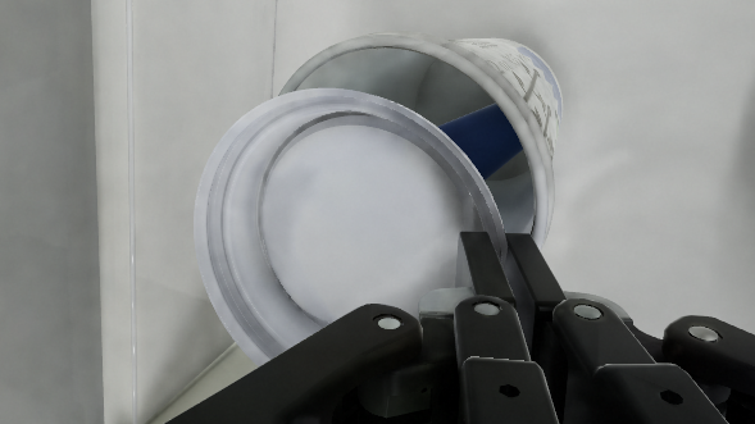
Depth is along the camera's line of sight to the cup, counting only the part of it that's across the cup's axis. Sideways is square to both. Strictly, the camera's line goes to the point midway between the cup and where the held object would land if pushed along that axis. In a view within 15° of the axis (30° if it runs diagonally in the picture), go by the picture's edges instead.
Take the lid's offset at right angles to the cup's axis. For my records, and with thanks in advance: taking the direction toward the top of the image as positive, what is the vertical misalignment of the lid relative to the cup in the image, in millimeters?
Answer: -5 mm
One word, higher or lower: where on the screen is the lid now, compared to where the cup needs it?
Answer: lower
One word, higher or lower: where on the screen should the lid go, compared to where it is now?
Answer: higher
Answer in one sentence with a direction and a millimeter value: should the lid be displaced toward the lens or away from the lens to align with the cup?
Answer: It should be displaced 13 mm toward the lens.
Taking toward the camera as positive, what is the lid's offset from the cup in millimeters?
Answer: -13 mm
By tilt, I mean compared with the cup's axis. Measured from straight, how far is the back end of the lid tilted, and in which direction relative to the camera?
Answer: 4°, toward the camera
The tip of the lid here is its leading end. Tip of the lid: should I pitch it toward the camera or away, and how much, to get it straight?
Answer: Toward, 4°
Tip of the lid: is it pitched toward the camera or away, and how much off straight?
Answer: Away, 4°
